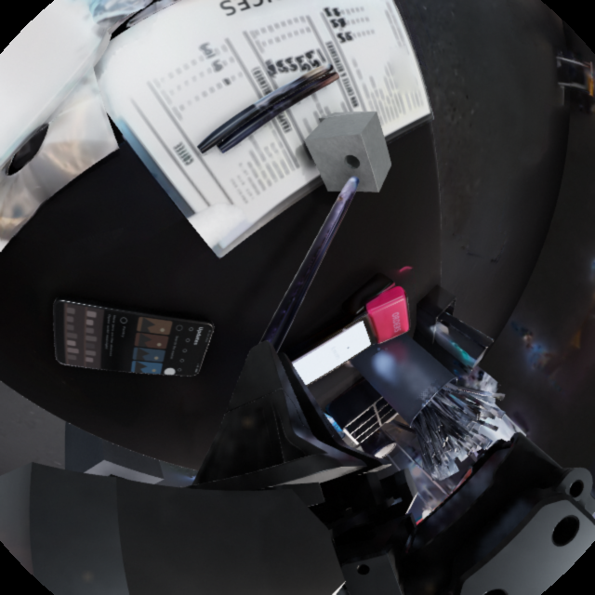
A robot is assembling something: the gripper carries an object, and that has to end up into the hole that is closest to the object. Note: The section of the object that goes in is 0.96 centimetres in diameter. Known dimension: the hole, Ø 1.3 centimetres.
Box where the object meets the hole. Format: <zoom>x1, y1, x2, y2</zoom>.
<zoom>310, 120, 410, 220</zoom>
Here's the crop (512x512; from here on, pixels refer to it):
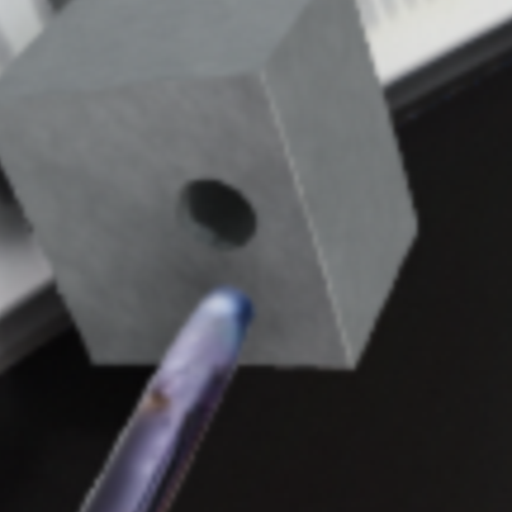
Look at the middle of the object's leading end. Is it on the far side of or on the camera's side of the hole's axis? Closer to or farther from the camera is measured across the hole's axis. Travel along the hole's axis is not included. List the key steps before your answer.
Leading end at (230, 305), hole at (214, 214)
Gap along the axis ≈ 6.7 mm
Pushed straight in, it lands at (245, 280)
Its miss has a component of 40.7 px away from the camera
Scale that way ≈ 4.91 px/mm
Offset = 40.7 / 4.91 = 8.3 mm
Answer: Far side
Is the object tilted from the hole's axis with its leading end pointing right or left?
Left
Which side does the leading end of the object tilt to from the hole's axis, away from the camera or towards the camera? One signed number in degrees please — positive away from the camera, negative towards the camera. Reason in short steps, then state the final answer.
If it were straight, the object would be seen about 43° from end-on
It's seen about 40° from end-on
Its back end leans 43 - 40 = 3° towards the camera, so its leading end points away from the camera
Answer: 3
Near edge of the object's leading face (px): (241, 288)
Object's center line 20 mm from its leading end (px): (188, 385)
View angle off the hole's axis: 40°
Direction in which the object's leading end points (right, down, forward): [0.42, -0.83, 0.37]
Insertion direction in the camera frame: [0.46, -0.83, 0.33]
